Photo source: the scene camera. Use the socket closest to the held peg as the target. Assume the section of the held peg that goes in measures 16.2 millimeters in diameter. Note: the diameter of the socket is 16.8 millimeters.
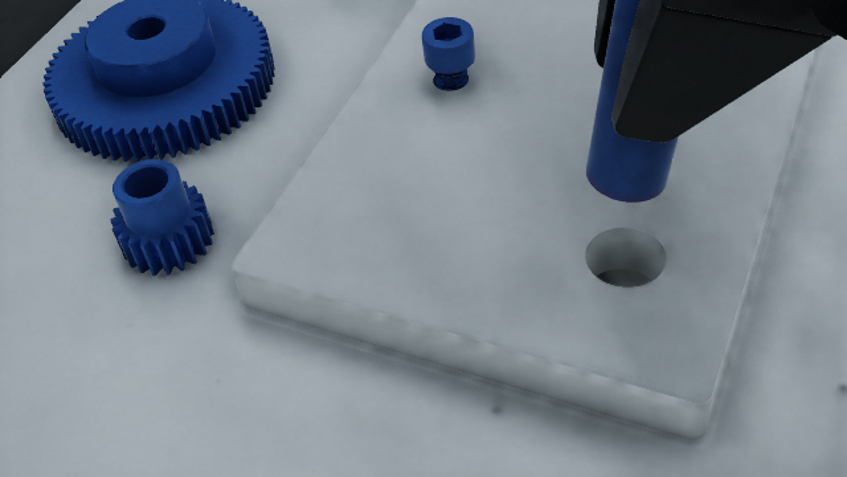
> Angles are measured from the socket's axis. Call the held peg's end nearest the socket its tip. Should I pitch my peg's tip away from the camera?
Yes.
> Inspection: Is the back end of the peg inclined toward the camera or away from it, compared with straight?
The back end is inclined 2° away from the camera.
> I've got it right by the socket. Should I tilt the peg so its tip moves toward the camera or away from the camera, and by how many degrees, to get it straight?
Tip away from the camera, 2°
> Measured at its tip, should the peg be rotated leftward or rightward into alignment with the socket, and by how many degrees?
Rightward, 6°
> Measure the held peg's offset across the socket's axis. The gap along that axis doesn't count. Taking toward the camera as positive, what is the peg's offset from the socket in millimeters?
-1.2 mm
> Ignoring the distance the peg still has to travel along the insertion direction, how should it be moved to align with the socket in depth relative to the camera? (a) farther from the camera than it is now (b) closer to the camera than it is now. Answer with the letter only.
b
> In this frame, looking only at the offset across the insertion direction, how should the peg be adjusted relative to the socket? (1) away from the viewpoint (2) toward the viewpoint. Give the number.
2
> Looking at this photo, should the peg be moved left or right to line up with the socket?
It should be moved right.
